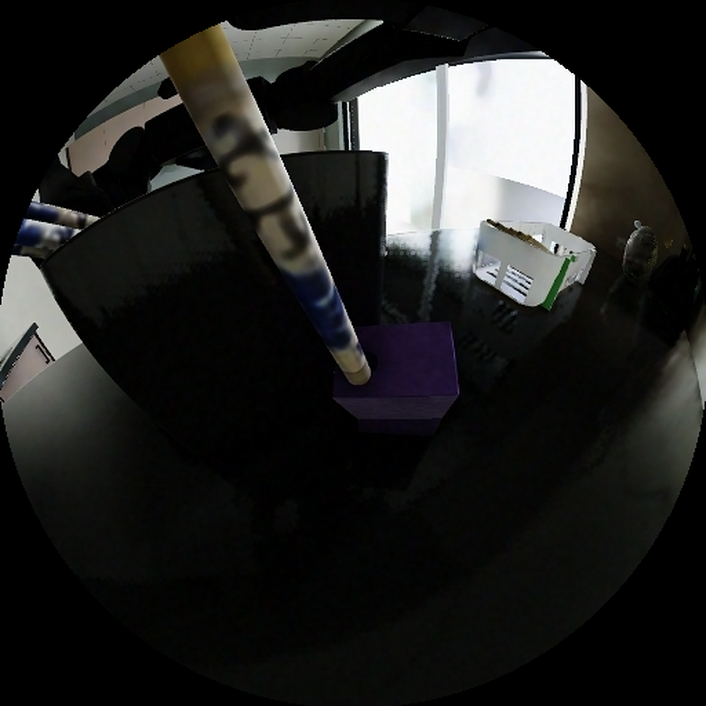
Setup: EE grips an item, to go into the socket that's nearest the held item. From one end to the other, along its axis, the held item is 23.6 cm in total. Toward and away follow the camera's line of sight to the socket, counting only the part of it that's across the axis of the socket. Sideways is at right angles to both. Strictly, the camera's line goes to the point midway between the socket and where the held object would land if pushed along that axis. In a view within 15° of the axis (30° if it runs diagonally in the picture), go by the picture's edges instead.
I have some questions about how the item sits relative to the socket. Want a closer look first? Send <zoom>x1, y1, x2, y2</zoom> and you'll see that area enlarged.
<zoom>290, 300, 430, 440</zoom>
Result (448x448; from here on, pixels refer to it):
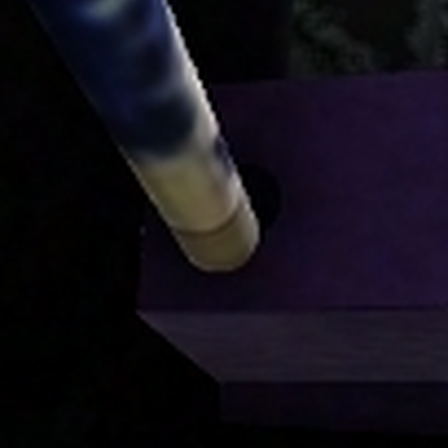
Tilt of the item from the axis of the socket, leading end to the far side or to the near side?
Near side
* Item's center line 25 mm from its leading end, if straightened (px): x=152, y=118
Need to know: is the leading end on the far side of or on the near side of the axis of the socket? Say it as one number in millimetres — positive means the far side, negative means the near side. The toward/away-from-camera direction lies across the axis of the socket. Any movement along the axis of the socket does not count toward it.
-4
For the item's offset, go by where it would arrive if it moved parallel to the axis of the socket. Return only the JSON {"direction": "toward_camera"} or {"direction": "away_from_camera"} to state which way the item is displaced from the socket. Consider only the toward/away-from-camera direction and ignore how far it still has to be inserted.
{"direction": "toward_camera"}
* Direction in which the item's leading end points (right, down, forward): [0.24, 0.49, 0.84]
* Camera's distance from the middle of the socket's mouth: 8.0 cm
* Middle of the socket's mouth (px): x=243, y=199
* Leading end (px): x=223, y=241
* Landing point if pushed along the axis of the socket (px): x=227, y=249
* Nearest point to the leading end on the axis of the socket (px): x=239, y=190
